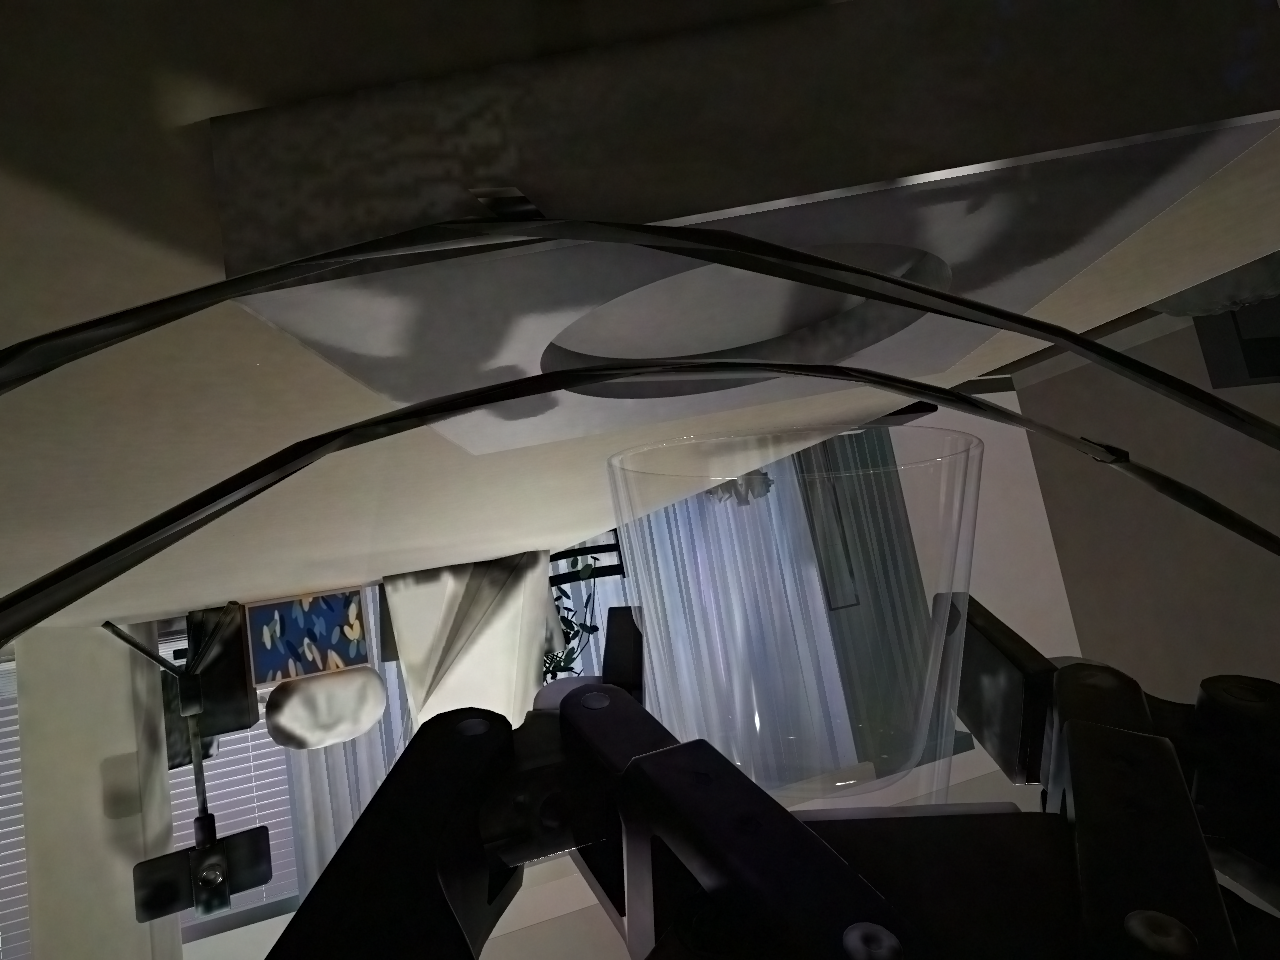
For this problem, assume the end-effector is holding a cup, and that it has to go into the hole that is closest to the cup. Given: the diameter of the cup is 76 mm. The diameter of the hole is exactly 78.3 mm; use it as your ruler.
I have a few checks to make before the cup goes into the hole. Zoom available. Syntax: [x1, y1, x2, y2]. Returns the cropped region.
[350, 20, 1140, 810]
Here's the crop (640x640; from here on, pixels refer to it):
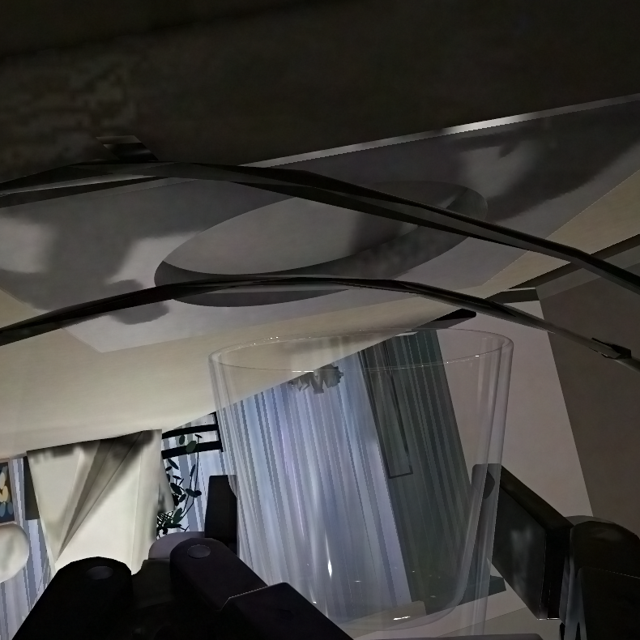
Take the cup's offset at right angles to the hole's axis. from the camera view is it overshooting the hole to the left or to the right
to the right
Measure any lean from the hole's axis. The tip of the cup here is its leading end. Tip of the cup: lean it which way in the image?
Left
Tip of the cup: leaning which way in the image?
Right
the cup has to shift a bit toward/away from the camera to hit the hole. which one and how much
toward, 15.3 mm
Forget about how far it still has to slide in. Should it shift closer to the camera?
Yes
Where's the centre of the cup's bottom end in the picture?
(352, 353)
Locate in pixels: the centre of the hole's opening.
(315, 258)
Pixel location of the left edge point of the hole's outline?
(162, 294)
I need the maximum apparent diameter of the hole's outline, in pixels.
341 px
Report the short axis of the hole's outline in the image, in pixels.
102 px
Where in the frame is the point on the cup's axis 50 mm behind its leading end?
(362, 551)
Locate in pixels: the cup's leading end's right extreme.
(509, 345)
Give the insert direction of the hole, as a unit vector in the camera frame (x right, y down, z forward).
[-0.17, -0.98, 0.14]
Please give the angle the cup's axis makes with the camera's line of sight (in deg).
82 degrees
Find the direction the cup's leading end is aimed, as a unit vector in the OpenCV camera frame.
[-0.03, -0.99, 0.11]
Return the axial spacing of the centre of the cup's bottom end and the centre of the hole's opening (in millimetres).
22.5 mm
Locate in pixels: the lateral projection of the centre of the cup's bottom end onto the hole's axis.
(333, 349)
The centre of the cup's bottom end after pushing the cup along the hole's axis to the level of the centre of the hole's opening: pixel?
(335, 271)
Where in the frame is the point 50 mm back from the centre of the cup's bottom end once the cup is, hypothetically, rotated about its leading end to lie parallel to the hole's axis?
(392, 549)
